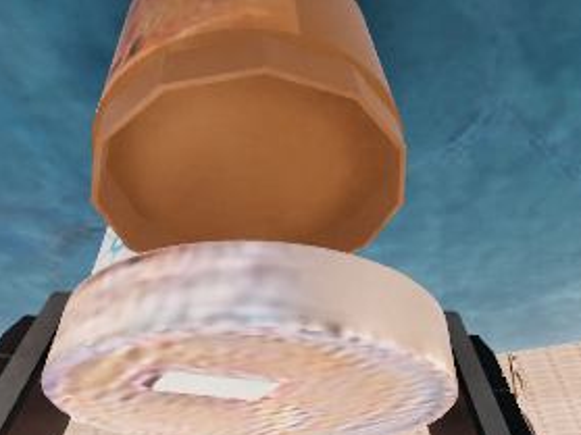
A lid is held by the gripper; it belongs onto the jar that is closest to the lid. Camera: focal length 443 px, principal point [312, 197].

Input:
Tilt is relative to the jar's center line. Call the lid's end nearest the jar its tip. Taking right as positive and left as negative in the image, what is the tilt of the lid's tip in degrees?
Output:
6°
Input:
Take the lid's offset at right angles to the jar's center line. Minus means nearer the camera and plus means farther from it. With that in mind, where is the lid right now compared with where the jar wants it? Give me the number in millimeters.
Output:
+16.1 mm
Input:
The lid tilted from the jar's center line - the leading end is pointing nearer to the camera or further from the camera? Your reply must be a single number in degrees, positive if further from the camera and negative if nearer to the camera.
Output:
-1
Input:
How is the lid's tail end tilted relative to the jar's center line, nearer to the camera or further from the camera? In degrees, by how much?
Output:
1° further
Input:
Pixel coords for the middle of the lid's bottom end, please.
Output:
[261, 341]
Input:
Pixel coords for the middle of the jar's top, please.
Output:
[256, 202]
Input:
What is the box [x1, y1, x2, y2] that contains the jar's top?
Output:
[90, 66, 406, 282]
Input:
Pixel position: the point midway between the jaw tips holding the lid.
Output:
[263, 310]
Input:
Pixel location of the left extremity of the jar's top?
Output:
[93, 209]
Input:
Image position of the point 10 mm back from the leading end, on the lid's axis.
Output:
[258, 386]
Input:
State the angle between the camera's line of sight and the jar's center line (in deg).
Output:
49
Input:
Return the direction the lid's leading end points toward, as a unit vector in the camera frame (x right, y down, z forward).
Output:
[-0.01, -0.76, 0.65]
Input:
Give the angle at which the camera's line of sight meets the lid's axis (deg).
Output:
68
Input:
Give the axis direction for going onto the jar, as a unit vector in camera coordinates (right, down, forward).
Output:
[-0.11, -0.75, 0.65]
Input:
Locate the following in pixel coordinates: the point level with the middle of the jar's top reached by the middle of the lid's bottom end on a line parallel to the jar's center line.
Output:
[257, 240]
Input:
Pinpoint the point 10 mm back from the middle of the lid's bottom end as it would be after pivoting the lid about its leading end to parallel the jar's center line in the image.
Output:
[263, 385]
